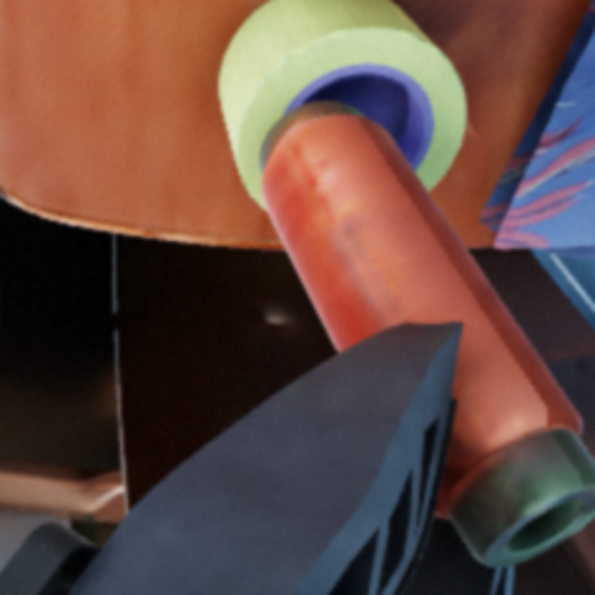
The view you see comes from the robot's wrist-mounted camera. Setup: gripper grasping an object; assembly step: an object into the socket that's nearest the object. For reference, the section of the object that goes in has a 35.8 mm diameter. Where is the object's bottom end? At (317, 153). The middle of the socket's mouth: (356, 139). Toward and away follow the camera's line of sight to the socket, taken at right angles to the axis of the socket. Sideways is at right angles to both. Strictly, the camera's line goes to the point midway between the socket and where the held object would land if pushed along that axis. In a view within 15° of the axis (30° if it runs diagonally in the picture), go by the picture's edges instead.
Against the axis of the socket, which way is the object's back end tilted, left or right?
Right
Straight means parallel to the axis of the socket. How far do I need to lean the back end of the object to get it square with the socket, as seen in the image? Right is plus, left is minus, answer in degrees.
-4°
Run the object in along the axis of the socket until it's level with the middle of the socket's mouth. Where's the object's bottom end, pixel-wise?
(315, 150)
